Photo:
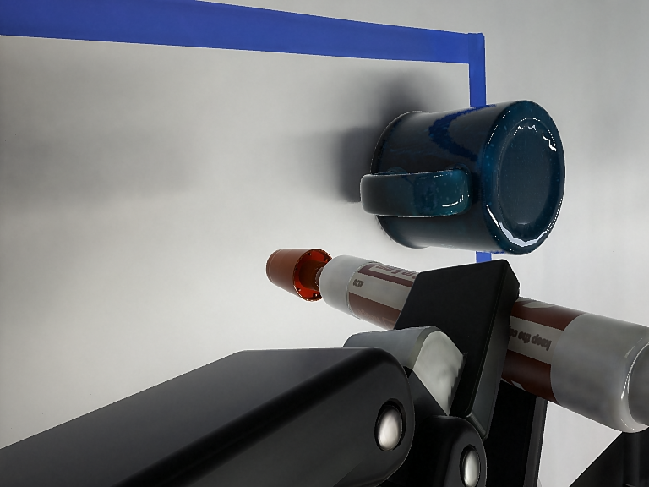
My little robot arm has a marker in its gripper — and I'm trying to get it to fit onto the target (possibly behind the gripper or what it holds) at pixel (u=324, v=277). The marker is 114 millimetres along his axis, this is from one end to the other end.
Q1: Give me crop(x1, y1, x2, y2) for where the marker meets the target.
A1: crop(250, 180, 440, 370)
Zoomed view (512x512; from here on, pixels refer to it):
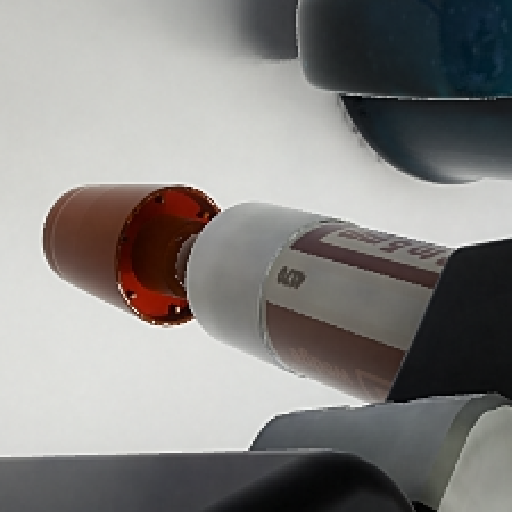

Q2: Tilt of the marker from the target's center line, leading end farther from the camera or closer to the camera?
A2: Farther

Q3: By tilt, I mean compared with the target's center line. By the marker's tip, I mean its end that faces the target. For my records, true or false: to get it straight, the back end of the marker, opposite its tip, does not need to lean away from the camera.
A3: False

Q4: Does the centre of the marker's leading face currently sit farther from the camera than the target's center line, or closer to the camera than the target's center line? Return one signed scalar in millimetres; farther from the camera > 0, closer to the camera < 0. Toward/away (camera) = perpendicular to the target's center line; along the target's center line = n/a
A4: 0

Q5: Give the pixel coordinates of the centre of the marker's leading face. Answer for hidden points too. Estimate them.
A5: (248, 273)

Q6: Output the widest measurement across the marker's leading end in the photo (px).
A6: 148 px

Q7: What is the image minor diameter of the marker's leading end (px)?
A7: 122 px

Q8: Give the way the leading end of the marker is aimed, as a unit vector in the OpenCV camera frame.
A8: [-0.49, -0.10, 0.87]

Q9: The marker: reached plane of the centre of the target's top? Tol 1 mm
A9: No

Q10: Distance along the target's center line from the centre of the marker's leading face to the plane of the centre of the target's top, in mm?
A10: 10 mm

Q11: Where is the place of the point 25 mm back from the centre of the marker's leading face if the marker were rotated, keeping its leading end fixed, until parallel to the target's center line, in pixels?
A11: (398, 308)

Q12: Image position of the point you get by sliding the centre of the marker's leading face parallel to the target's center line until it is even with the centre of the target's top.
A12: (198, 261)

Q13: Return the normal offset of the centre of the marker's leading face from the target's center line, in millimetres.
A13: 0 mm
